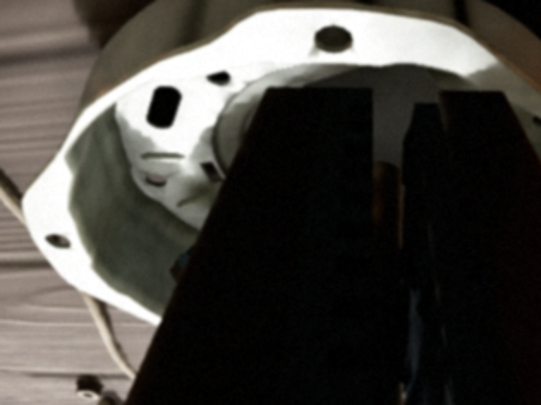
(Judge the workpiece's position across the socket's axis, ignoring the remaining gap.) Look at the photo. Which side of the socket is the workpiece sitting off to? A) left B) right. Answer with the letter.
B

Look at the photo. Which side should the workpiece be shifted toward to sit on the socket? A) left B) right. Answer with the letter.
A

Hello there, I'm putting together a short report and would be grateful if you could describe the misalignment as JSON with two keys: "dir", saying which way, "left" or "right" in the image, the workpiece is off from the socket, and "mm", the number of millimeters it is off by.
{"dir": "right", "mm": 5}

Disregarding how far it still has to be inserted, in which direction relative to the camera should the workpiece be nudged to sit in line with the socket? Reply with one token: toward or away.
toward

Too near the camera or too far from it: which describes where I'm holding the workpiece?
Too far from it.

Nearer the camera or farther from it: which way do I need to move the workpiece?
Nearer the camera.
